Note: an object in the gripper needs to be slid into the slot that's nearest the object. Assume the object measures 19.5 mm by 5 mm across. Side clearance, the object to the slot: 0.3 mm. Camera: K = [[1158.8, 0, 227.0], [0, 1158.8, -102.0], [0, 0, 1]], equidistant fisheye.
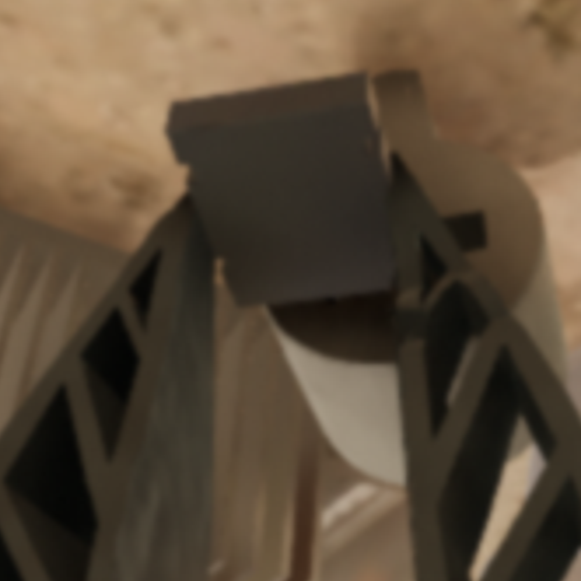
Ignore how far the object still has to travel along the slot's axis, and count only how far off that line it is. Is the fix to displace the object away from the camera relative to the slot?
Yes
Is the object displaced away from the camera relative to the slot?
No
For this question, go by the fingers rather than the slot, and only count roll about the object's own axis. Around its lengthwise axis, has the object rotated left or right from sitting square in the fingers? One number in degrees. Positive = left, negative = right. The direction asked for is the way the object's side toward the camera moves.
0
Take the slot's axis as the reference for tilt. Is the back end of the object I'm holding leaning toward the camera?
No.
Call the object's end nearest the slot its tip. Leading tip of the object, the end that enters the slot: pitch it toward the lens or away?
Away
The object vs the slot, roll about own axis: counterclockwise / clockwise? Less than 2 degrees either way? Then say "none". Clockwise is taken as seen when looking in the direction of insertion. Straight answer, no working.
none
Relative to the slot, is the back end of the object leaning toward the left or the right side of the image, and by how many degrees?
Toward the right side, 3 degrees
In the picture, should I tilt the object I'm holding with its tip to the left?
No
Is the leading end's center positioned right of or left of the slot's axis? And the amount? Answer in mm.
Left, 9.1 mm
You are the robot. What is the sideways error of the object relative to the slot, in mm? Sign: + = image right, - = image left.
-9.1 mm
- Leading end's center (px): [329, 301]
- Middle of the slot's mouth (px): [397, 243]
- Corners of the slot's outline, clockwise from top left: [311, 237], [484, 210], [487, 248], [309, 275]
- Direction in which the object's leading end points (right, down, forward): [0.26, 0.86, 0.43]
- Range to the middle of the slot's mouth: 13.1 cm
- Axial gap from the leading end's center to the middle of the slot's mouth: 0.5 mm
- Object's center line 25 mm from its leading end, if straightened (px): [265, 145]
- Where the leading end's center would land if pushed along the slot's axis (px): [331, 303]
